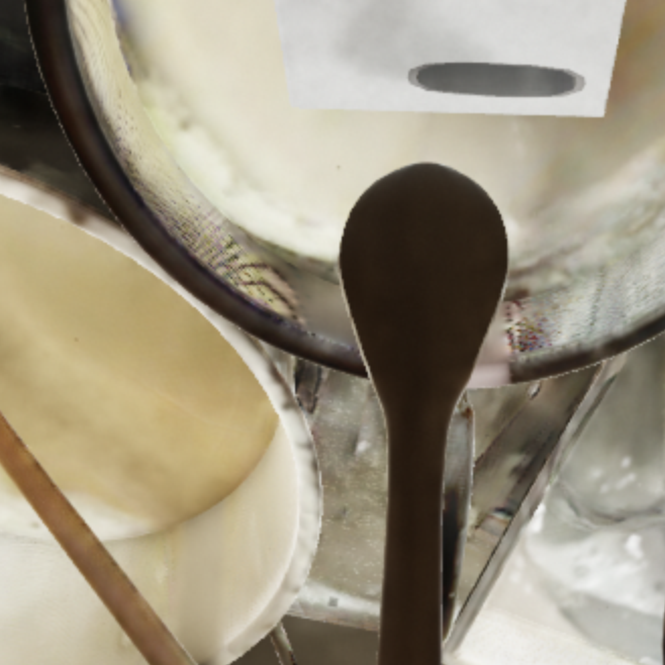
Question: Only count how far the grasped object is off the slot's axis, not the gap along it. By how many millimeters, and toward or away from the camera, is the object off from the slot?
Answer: 2.6 mm away from the camera.

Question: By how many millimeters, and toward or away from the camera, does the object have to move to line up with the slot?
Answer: 2.6 mm toward the camera.

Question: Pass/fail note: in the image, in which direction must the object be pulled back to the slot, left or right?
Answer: Right

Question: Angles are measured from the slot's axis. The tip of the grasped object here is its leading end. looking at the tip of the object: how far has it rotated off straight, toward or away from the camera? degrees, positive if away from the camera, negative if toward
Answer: +5°
